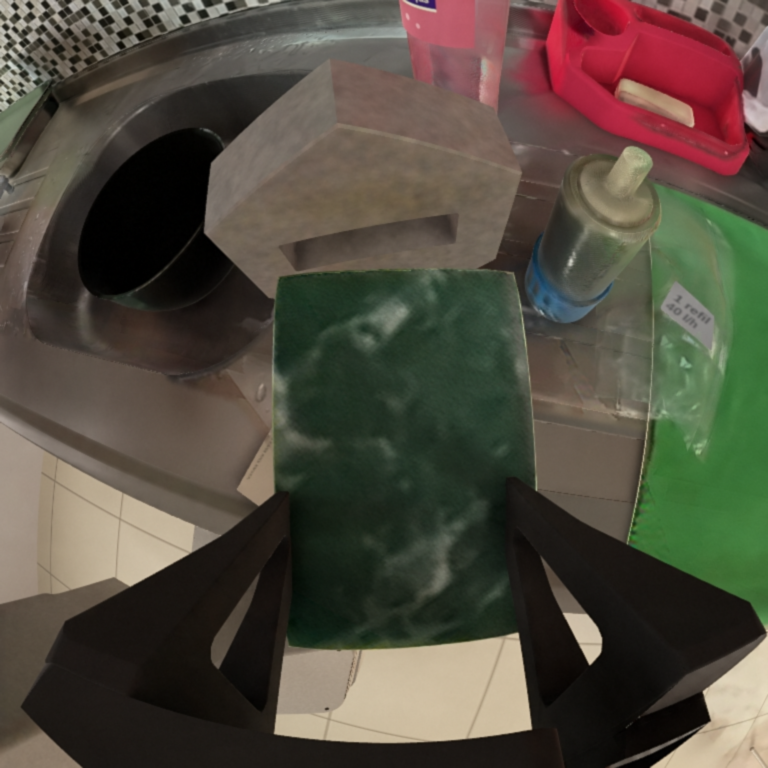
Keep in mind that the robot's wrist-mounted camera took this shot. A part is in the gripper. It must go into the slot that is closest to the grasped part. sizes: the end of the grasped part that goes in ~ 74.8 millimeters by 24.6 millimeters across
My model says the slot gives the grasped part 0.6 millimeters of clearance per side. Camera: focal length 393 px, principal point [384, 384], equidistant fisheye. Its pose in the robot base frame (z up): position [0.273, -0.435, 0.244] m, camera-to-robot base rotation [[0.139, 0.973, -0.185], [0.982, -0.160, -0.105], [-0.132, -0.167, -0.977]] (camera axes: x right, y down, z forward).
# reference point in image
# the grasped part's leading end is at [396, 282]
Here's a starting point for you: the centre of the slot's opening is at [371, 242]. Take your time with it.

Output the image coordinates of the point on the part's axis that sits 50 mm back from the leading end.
[403, 437]

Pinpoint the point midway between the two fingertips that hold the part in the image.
[398, 500]

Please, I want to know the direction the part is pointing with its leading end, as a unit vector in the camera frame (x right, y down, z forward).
[-0.04, -0.99, 0.16]

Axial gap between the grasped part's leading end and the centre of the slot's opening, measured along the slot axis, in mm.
35.5 mm

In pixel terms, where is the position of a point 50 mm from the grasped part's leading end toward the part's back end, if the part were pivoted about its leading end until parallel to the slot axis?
[420, 435]

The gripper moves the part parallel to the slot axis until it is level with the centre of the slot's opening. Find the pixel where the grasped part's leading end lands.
[381, 198]

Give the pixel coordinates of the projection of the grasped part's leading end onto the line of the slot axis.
[382, 317]

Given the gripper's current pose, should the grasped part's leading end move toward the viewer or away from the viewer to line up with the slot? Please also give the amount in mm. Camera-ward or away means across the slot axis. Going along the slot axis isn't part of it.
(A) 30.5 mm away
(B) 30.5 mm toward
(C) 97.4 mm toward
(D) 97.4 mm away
A

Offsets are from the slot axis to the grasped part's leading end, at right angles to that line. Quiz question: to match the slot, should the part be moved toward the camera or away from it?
Away from it

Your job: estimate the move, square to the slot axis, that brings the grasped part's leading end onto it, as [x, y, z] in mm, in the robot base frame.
[0.0, -8.8, -30.0]

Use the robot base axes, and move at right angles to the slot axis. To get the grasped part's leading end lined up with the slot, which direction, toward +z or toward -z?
-z

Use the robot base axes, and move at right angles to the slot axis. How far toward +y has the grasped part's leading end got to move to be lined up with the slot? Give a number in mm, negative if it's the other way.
-8.8

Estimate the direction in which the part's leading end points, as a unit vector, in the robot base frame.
[-0.99, 0.11, 0.02]

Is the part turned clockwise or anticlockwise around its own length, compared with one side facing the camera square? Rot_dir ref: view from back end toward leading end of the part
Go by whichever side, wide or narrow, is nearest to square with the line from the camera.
Clockwise

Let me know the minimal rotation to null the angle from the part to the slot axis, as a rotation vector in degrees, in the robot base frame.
[0, -1, 6]

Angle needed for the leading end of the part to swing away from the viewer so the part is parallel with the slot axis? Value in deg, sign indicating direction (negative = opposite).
1

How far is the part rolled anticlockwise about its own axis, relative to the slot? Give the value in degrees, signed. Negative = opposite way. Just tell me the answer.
-7

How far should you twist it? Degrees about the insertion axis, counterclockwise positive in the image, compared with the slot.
+7

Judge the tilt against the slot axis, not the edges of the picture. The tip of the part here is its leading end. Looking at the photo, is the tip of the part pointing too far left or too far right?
It's pointing too far right.

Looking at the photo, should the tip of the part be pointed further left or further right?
It should be pointed further left.
